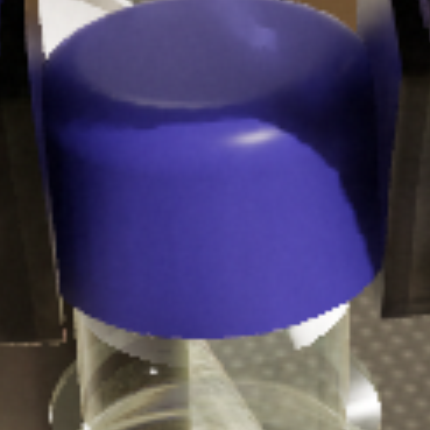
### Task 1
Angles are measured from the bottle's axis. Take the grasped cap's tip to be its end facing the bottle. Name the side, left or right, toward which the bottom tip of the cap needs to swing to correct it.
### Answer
left
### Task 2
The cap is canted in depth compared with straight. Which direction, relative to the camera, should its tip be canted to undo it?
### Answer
Away from the camera
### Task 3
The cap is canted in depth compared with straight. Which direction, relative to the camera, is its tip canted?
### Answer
Toward the camera
